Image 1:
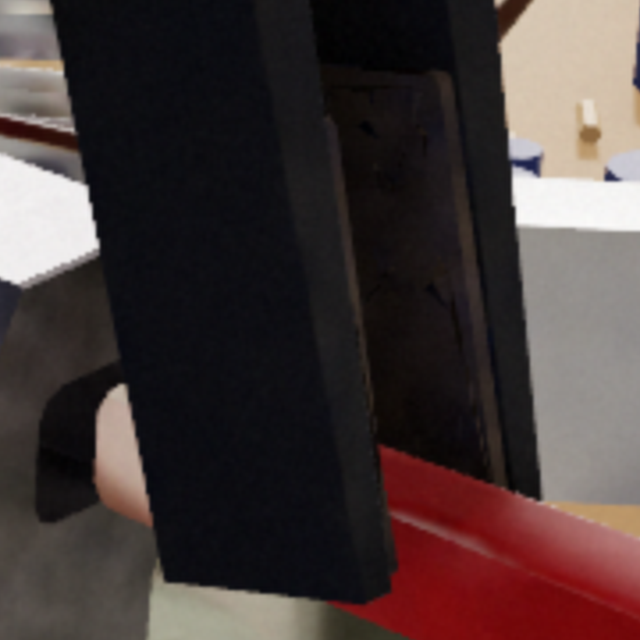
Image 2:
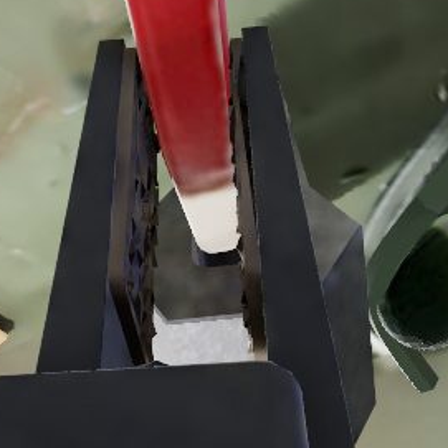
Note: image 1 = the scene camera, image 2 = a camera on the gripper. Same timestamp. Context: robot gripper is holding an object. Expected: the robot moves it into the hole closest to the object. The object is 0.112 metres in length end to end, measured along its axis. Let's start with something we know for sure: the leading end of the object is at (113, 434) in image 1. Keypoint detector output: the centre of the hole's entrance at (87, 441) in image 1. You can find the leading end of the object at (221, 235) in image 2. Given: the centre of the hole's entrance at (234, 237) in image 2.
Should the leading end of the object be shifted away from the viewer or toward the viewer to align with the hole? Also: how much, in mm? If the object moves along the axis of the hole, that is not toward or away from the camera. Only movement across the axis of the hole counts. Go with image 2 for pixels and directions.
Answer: Away, 0.3 mm
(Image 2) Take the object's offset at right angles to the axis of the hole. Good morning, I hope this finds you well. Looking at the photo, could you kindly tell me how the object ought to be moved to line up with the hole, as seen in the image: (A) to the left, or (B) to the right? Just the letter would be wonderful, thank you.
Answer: B
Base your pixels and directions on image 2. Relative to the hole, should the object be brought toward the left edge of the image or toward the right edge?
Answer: It should be brought toward the right edge.
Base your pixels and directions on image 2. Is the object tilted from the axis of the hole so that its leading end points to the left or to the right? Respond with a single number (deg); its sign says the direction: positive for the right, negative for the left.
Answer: 0.4
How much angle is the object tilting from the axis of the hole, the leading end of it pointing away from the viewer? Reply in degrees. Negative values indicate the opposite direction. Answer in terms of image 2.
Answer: 0.7
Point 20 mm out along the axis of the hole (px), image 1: (246, 504)
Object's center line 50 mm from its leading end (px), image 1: (524, 589)
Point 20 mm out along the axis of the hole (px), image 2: (218, 148)
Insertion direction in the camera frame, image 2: [0.16, 0.86, 0.49]
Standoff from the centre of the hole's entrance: 1.4 mm
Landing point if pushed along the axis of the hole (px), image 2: (222, 241)
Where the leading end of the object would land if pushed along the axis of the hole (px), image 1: (101, 429)
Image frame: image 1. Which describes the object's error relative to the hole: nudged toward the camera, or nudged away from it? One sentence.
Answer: It's nudged away from the camera.
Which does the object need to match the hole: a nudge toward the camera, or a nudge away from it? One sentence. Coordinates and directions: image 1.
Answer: It needs a nudge toward the camera.
